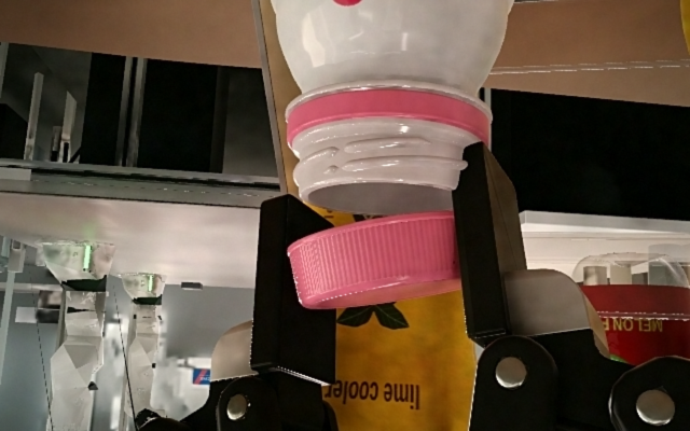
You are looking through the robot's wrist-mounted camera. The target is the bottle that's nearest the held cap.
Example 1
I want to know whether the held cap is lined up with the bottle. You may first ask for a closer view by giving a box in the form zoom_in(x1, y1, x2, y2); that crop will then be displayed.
zoom_in(200, 81, 550, 431)
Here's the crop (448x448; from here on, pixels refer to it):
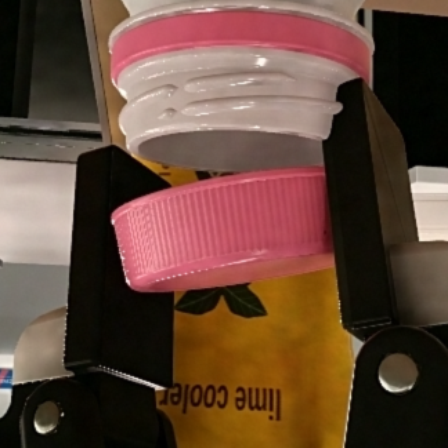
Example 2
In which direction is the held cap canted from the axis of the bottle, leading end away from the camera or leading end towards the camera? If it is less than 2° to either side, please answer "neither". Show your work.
If it were straight, the held cap would be seen about 81° from end-on
It's seen about 80° from end-on
Its rear end leans 81 - 80 = 1° towards the camera, so its leading end points away from the camera
Final answer: neither
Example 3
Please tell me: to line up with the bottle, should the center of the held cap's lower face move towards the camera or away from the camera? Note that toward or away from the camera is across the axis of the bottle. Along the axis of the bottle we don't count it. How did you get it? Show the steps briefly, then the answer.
Leading end at (239, 199), bottle at (236, 153)
Gap along the axis ≈ 6.5 mm
Pushed straight on, it lands at (240, 159)
Its miss has a component of 6.0 px away from the camera
Scale that way ≈ 1.28 px/mm
Offset = 6.0 / 1.28 = 4.7 mm
Final answer: Towards
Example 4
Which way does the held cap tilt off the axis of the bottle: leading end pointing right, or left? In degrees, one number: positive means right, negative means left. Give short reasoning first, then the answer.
Leading end at (239, 199)
10 mm back along its center line: (249, 261)
If it were straight, that would be at (237, 262)
The difference has a component of 11.7 px right
At about 6.37 px/mm, that's 11.7 / 6.37 = 1.8 mm
Its rear end leans asin(1.8 / 10) = 10° that way, so its leading end points left
Final answer: -10
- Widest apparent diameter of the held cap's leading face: 260 px
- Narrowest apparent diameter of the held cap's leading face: 45 px
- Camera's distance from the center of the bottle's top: 12.7 cm
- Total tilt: 11°
